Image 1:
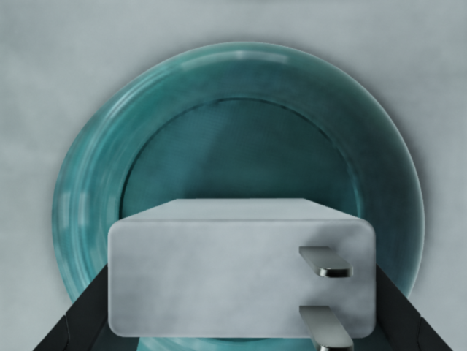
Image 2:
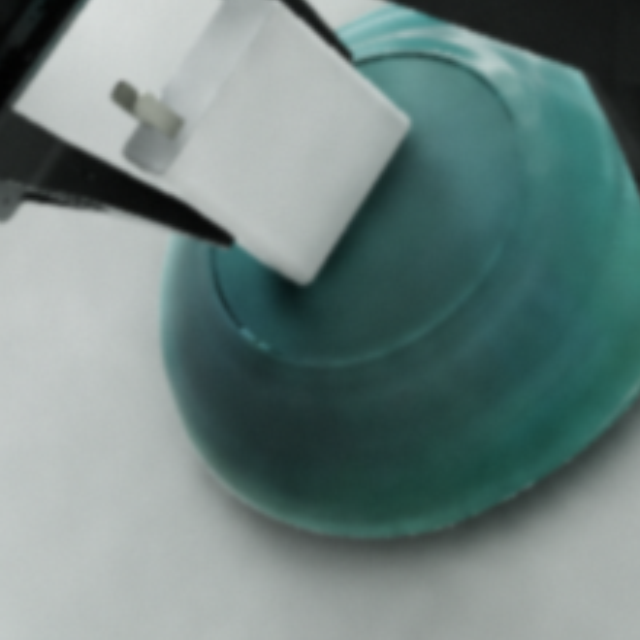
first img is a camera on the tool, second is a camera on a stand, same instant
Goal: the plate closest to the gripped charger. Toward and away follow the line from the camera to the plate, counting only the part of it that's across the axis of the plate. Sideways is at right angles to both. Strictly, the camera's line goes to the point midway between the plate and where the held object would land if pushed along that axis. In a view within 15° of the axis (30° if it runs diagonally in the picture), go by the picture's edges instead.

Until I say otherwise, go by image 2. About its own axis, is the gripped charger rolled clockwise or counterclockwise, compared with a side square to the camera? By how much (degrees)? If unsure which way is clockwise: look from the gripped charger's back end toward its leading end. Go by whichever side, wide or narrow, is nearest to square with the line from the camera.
11° counterclockwise
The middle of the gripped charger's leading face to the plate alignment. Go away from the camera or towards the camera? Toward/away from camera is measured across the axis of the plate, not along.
towards
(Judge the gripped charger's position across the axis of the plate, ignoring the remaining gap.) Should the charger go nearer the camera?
Yes
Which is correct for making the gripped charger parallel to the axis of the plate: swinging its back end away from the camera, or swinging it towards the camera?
towards
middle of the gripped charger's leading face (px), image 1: (240, 229)
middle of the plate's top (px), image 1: (240, 214)
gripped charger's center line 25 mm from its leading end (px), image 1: (240, 242)
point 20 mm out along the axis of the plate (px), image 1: (239, 216)
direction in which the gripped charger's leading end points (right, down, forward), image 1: [0.02, 0.00, 1.00]
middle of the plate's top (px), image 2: (351, 201)
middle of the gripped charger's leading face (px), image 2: (334, 191)
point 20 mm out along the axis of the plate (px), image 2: (314, 167)
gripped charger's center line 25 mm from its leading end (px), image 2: (282, 147)
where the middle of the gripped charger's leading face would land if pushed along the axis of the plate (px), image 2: (338, 194)
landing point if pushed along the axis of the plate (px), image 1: (240, 229)
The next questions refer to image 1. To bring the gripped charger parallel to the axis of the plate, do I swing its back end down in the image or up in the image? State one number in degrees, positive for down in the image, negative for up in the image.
-5
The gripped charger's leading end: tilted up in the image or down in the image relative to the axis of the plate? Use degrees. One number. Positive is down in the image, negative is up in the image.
-5
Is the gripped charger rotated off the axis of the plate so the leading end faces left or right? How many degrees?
1° left
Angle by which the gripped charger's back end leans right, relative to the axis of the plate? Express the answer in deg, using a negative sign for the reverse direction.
1
